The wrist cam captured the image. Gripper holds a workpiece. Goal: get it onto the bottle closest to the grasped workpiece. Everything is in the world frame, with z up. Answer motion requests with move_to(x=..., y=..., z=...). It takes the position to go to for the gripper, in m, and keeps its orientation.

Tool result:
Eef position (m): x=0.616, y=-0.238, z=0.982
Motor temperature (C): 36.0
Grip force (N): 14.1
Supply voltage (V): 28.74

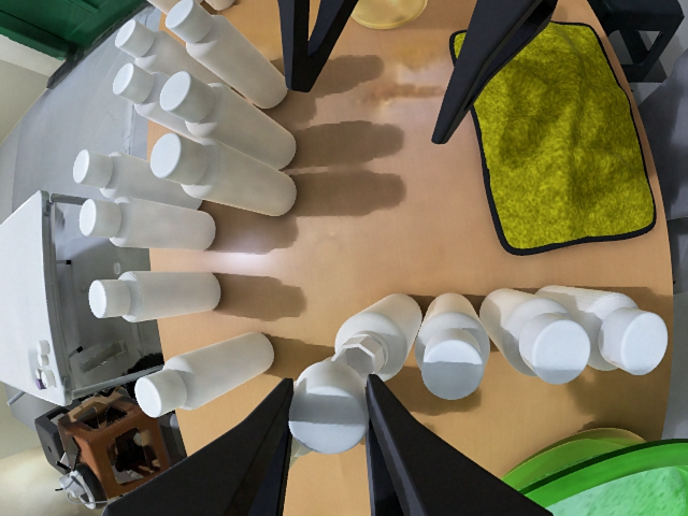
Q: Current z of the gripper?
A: 0.982
